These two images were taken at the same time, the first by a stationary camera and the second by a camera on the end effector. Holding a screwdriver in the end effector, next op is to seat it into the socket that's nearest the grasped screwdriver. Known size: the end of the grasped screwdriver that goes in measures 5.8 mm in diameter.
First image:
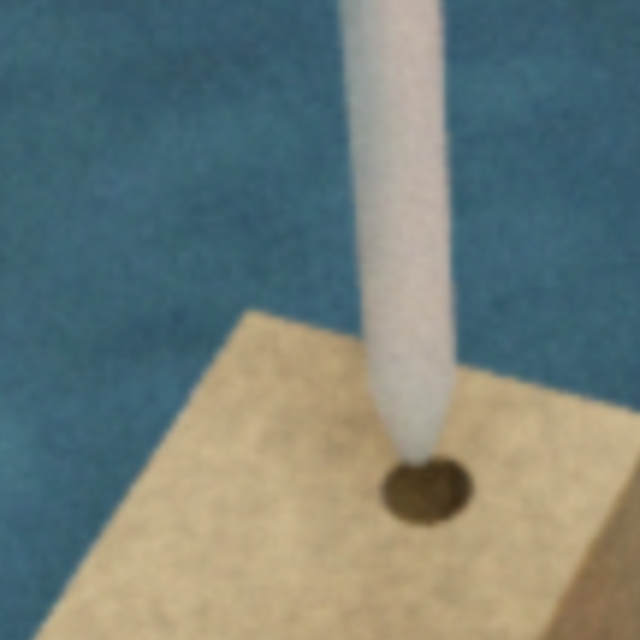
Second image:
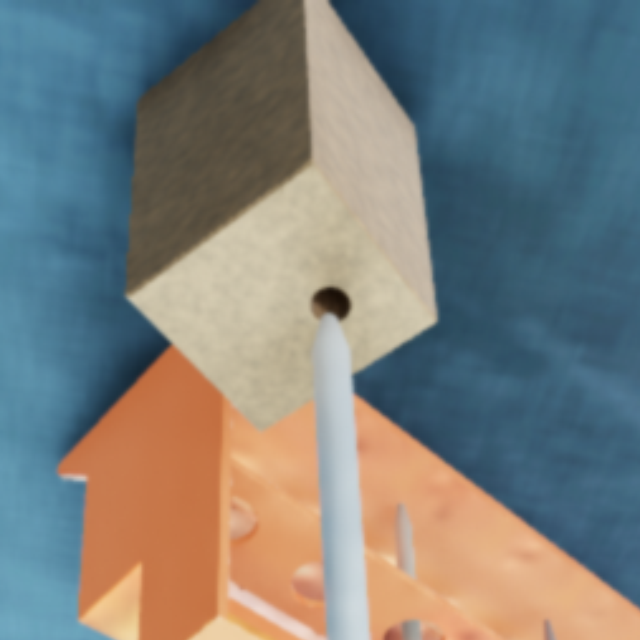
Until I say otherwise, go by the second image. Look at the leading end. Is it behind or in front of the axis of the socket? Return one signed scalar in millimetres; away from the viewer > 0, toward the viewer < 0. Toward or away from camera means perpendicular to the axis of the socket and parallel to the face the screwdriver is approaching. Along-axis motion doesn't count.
-0.3

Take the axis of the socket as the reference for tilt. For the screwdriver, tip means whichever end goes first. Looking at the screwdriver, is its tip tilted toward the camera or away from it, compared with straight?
toward

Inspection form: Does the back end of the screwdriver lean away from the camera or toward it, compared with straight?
The back end leans 5° away from the camera.
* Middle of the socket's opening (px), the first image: (426, 490)
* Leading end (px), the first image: (415, 449)
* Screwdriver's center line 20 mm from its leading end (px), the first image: (403, 239)
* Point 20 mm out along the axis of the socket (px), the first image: (401, 272)
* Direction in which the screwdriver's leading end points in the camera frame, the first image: [0.10, 0.51, 0.85]
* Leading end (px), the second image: (328, 320)
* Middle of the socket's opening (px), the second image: (330, 305)
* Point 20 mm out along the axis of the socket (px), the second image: (335, 390)
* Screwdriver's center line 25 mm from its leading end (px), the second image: (336, 441)
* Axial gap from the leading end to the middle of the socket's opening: 4.0 mm
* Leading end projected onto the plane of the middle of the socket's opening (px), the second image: (328, 303)
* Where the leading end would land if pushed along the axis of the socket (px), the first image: (420, 490)
